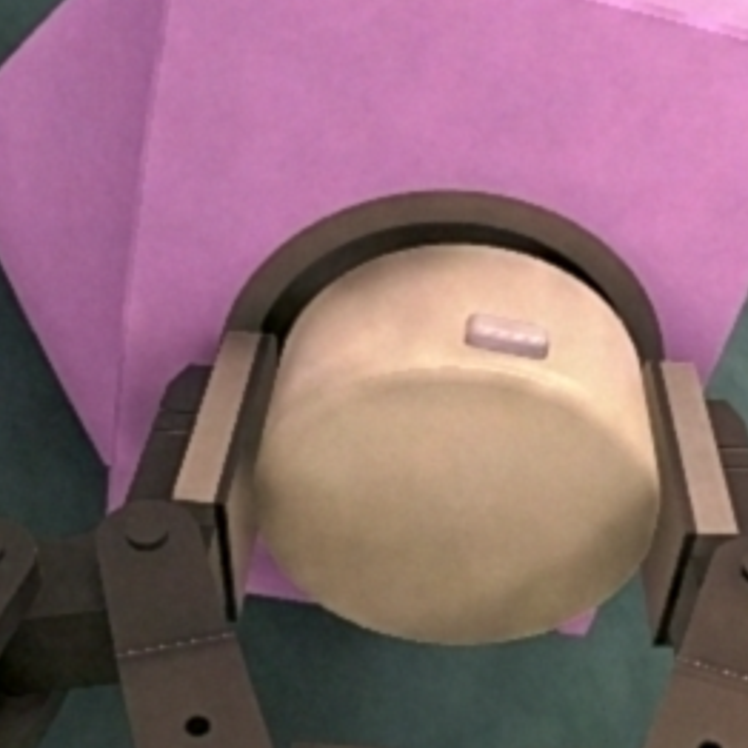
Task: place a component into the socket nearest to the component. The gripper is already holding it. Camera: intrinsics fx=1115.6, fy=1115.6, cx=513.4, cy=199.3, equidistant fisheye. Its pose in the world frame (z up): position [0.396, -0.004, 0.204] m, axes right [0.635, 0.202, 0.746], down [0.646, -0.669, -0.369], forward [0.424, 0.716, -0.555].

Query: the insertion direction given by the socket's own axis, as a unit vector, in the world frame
[0.00, 0.93, -0.37]

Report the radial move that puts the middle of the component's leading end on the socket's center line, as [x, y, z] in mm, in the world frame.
[-0.9, -0.9, -2.4]

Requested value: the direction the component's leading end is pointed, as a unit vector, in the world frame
[0.04, 0.95, -0.31]

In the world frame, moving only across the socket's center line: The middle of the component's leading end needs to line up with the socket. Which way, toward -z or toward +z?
-z

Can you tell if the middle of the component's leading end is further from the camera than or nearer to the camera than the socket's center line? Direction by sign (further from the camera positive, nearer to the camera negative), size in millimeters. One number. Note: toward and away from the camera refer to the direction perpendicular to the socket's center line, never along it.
-0.8

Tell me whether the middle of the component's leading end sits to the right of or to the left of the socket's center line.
Right

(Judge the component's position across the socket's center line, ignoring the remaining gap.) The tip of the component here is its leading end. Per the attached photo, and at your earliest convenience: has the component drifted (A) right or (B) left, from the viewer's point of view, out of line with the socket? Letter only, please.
A

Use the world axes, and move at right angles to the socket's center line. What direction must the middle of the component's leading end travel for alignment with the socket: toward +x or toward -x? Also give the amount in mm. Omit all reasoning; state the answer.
-x, 0.9 mm

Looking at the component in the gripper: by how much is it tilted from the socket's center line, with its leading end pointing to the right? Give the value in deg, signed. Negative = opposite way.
4

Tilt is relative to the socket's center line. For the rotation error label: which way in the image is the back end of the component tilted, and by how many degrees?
Left, 4°
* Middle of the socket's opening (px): (441, 388)
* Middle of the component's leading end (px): (459, 396)
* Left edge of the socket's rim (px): (251, 399)
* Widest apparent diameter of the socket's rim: 382 px
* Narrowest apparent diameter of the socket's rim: 300 px
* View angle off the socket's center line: 39°
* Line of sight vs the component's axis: 40°
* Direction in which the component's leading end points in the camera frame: [-0.02, -0.50, 0.87]
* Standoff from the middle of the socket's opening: 3.4 mm
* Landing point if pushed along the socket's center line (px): (458, 382)
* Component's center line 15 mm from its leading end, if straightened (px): (465, 464)
